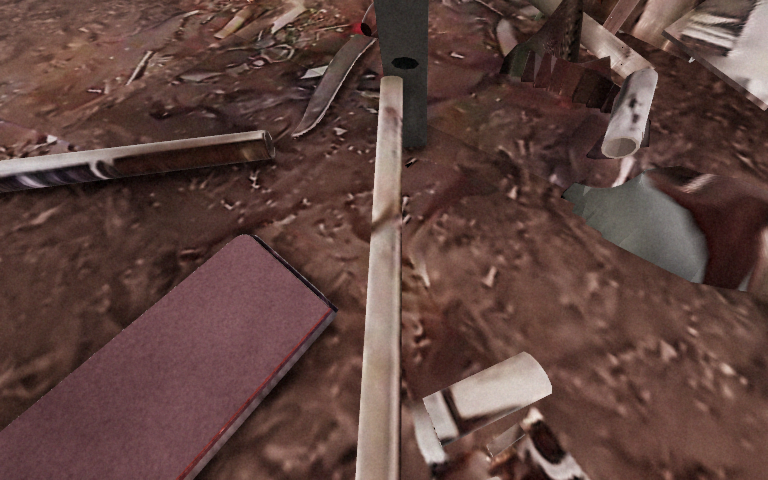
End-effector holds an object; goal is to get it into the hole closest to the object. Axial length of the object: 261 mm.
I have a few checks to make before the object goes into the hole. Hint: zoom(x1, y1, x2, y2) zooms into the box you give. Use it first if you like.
zoom(360, 40, 460, 140)
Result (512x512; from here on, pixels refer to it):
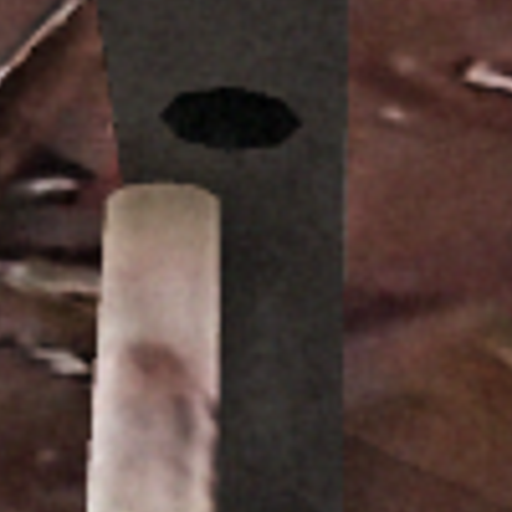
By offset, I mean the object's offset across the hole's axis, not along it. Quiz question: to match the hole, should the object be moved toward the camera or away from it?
Toward it
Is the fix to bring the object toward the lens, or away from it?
Toward the lens, 8.5 mm.
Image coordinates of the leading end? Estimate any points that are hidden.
(162, 199)
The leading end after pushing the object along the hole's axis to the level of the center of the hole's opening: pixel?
(162, 193)
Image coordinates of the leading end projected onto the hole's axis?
(230, 125)
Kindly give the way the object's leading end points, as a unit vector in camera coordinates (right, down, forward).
[0.03, -0.90, 0.44]
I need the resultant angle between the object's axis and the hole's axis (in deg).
0 degrees
